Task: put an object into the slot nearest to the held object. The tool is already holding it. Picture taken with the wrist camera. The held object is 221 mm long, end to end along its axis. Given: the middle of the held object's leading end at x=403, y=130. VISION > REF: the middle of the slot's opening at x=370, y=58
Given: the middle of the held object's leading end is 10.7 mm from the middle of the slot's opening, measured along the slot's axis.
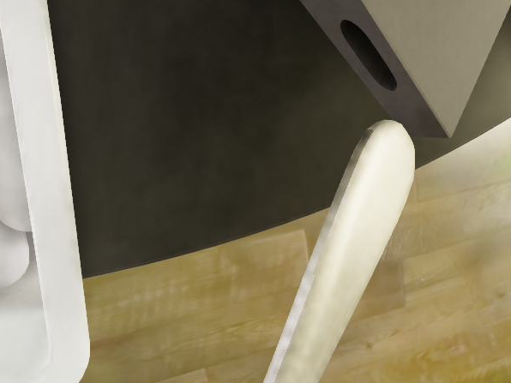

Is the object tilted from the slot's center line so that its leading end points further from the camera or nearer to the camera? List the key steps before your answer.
If it were straight, the object would be seen about 64° from end-on
It's seen about 58° from end-on
Its tail end leans 64 - 58 = 6° nearer to the camera, so its leading end points further from the camera
Answer: Further
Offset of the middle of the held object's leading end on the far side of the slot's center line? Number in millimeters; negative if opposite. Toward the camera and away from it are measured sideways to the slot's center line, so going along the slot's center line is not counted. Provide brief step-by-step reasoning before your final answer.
Leading end at x=403, y=130, slot at x=370, y=58
Gap along the axis ≈ 10.7 mm
Pushed straight in, it lands at x=422, y=88
Its miss has a component of 5.7 px further from the camera
Scale that way ≈ 2.69 px/mm
Offset = 5.7 / 2.69 = 2.1 mm
Answer: +2.1
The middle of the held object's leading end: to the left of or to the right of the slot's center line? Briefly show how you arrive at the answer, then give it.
Leading end at x=403, y=130, slot at x=370, y=58
Gap along the axis ≈ 10.7 mm
Pushed straight in, it lands at x=422, y=88
Its miss has a component of 59.9 px to the right
Scale that way ≈ 4.54 px/mm
Offset = 59.9 / 4.54 = 13.2 mm
Answer: Right
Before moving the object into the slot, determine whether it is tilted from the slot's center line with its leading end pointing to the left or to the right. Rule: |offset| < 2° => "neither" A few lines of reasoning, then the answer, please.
Leading end at x=403, y=130
50 mm back along its center line: x=307, y=345
If it were straight, that would be at x=304, y=341
The difference has a component of 2.0 px to the right
At about 5.1 px/mm, that's 2.0 / 5.1 = 0.4 mm
Its tail end leans asin(0.4 / 50) = 0° that way
Answer: neither
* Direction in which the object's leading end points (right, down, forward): [0.42, -0.88, 0.22]
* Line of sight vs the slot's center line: 57°
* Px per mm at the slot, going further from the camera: 2.8
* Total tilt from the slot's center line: 6°
